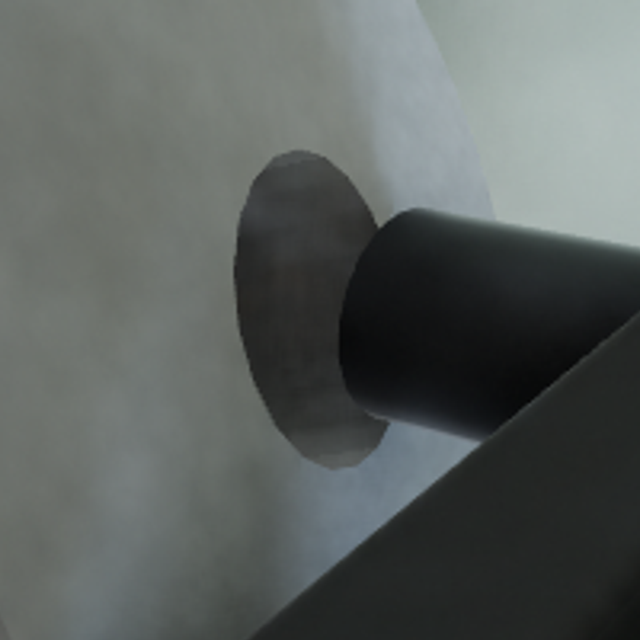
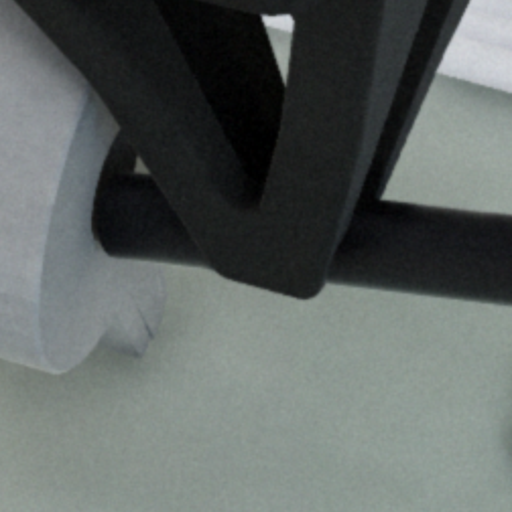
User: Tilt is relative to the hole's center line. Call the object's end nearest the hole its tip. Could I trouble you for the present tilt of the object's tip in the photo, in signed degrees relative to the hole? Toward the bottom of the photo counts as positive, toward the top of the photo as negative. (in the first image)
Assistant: -19°
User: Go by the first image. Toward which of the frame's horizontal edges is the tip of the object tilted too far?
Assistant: Toward the top edge
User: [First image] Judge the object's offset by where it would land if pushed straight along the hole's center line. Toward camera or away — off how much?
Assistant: 3.9 mm away from the camera.
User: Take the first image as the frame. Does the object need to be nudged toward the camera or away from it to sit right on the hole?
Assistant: Toward it
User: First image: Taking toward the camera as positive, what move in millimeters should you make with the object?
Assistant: 3.9 mm
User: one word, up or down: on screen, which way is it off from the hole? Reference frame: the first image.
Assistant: down
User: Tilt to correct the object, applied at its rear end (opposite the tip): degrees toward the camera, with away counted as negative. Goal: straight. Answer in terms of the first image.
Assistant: -10°
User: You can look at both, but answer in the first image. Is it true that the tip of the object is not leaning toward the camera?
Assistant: Yes
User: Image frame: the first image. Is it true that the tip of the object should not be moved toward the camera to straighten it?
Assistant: No
